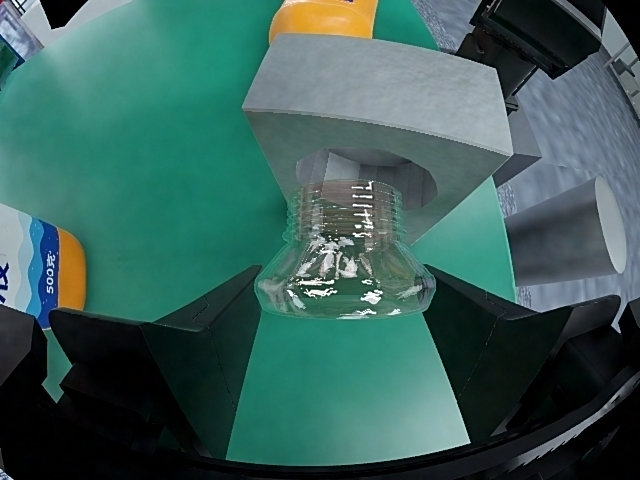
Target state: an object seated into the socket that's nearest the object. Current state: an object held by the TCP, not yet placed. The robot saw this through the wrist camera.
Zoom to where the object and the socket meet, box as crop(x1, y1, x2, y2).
crop(210, 70, 570, 430)
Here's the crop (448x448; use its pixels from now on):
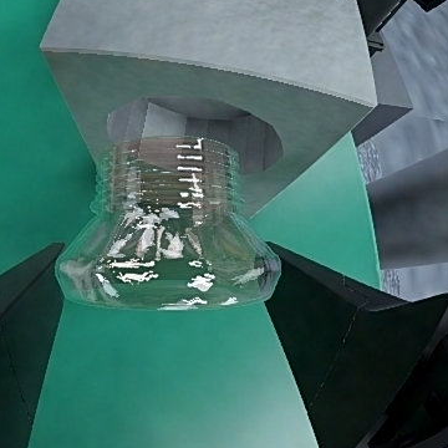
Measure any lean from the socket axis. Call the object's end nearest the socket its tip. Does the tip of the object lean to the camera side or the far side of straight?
It leans to the camera side, by 5°.
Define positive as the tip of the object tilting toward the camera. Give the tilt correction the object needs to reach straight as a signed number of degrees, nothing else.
-5
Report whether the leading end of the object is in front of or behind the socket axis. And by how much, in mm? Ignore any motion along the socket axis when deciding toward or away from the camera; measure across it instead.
Behind, 1.2 mm
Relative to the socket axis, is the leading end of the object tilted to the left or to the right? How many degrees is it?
Left, 10°
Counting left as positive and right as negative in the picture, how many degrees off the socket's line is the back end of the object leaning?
-10°
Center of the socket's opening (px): x=193, y=144
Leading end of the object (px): x=167, y=159
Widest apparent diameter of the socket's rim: 179 px
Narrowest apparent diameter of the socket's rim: 78 px
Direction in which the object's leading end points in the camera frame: [0.00, -0.99, 0.15]
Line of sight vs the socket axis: 65°
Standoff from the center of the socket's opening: 6.0 mm
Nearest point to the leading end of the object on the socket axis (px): x=191, y=162
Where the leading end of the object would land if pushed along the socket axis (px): x=170, y=142
